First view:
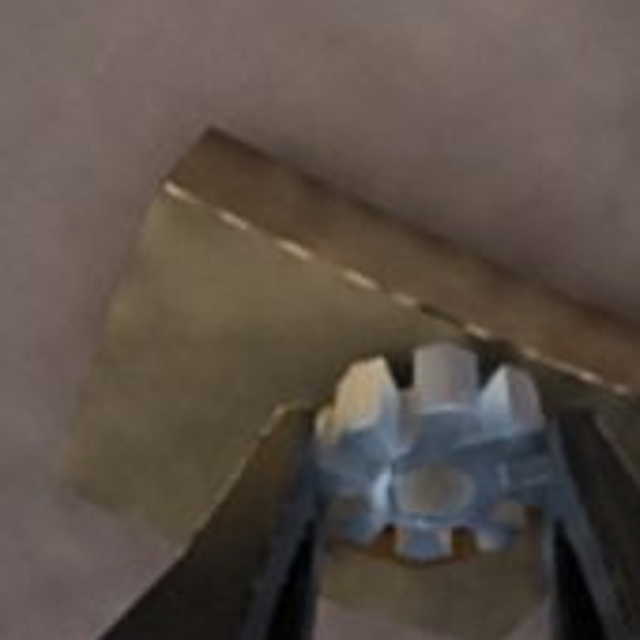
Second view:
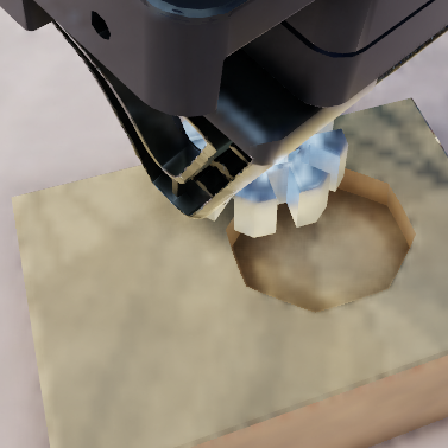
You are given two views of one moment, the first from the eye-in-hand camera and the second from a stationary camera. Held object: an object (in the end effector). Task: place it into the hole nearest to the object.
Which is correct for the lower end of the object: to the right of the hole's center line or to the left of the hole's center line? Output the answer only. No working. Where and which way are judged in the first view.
Right
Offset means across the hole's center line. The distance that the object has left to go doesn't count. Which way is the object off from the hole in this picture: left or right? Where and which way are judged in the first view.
right
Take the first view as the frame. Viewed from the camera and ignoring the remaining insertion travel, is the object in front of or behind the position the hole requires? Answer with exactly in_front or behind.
in_front
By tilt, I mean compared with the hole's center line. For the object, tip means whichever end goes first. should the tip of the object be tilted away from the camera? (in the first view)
yes
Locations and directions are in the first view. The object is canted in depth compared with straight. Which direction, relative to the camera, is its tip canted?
Toward the camera
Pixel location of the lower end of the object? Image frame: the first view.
(433,428)
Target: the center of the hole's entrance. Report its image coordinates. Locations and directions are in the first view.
(425,494)
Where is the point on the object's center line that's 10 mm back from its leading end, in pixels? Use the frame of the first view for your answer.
(434,481)
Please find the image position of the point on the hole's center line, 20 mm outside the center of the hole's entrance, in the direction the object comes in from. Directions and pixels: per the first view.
(425,590)
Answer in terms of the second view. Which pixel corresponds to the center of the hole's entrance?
(321,231)
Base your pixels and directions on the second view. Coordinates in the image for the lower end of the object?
(262,172)
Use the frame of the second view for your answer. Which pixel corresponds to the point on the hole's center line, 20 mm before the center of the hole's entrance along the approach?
(320,163)
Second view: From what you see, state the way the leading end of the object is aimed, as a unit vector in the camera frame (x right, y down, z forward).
[-0.15, 0.65, 0.75]
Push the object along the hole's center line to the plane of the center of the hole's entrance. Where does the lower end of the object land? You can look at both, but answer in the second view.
(263,185)
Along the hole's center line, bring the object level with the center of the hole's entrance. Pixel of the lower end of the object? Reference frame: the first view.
(432,411)
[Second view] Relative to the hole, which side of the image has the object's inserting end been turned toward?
Left
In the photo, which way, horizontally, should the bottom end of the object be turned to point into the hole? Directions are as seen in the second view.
Right
